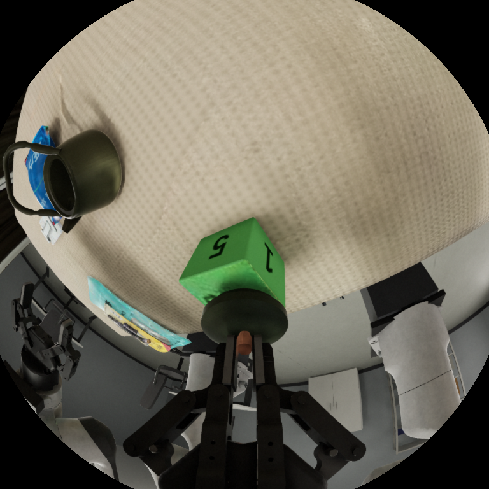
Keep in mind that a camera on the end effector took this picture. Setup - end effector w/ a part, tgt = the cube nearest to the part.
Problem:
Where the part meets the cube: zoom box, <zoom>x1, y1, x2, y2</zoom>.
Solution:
<zoom>90, 180, 310, 400</zoom>
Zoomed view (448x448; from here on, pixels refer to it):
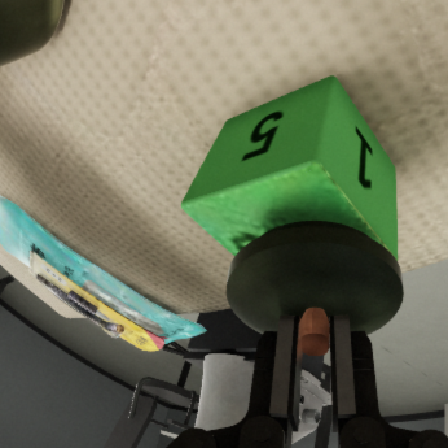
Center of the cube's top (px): (288, 240)
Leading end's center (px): (315, 272)
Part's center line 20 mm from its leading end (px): (314, 314)
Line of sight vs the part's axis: 49.9°
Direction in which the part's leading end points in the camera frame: [0.02, -0.48, 0.88]
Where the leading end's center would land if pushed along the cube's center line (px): (319, 248)
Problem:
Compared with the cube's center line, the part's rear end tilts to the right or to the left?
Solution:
Right
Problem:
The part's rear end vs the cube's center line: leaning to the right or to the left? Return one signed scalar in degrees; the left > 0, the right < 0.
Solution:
-5.9
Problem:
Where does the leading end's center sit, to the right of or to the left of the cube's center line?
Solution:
Right
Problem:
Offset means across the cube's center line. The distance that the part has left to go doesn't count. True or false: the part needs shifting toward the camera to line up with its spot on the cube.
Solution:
True
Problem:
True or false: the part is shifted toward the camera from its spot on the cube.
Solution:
False
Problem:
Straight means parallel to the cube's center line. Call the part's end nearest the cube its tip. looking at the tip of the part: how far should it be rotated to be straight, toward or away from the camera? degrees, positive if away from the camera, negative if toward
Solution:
-8.4°
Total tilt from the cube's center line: 10.2°
